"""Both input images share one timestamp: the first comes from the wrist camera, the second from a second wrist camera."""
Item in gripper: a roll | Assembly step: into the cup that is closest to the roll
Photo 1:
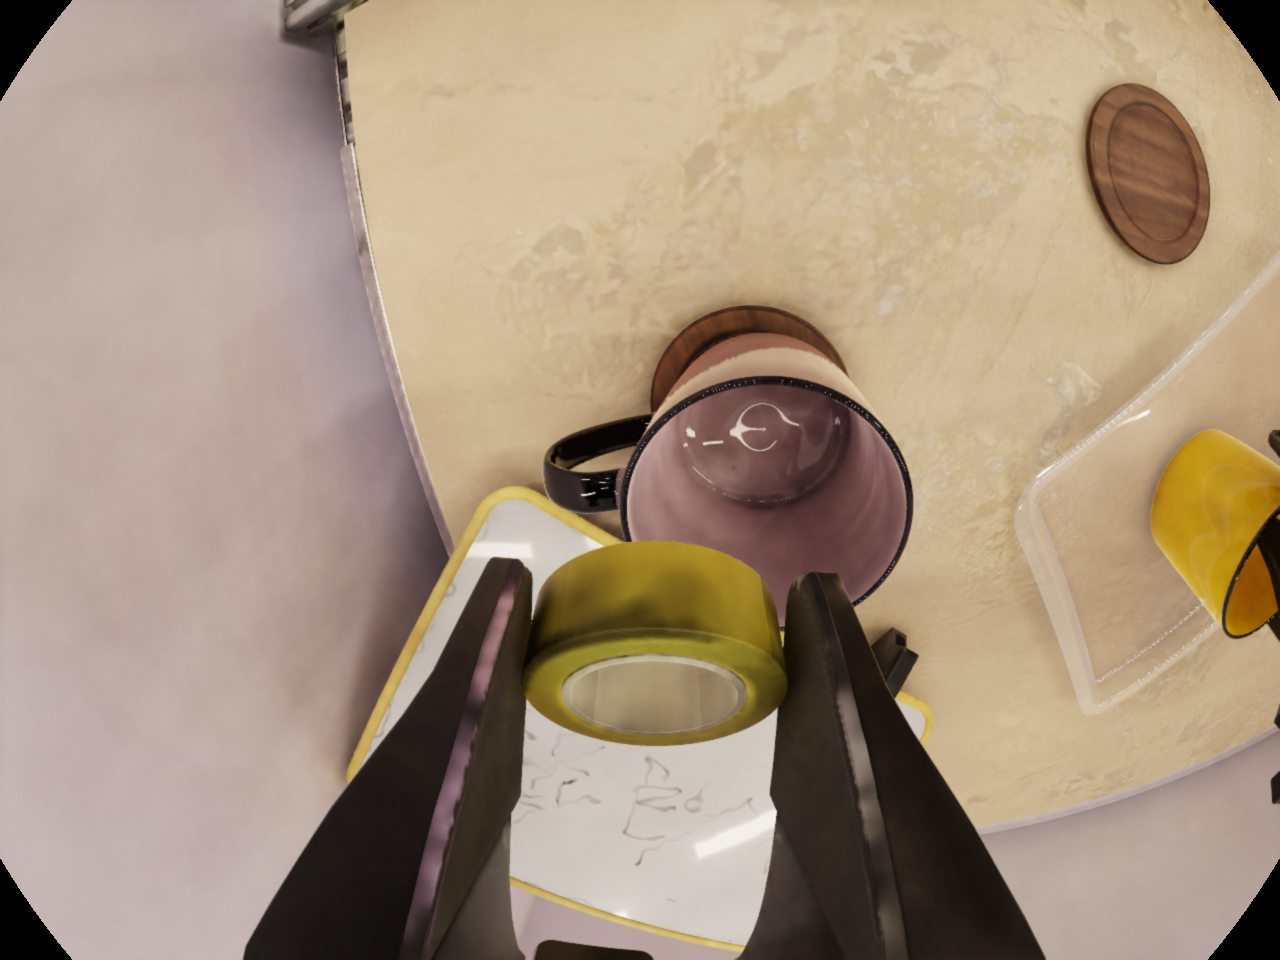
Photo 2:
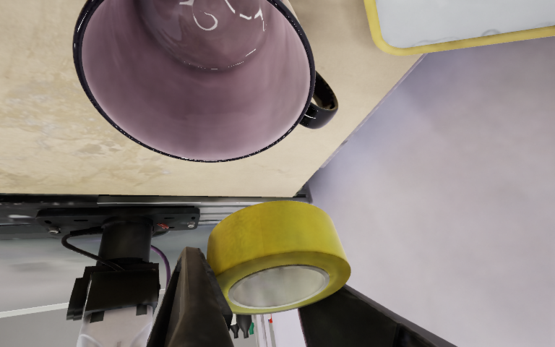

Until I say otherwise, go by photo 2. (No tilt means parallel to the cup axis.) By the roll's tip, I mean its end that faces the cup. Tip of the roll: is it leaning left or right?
Right.
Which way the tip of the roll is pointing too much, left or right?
It points too much to the right.
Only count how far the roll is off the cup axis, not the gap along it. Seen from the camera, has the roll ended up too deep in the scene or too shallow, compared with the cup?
Too deep
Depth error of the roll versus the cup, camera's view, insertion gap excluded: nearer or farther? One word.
farther
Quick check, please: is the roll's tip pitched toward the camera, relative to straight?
No
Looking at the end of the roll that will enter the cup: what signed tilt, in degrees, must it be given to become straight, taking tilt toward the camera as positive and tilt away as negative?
15°
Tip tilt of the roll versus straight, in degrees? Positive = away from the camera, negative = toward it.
+15°
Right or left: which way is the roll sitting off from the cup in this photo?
right
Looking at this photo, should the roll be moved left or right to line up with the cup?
It should be moved left.
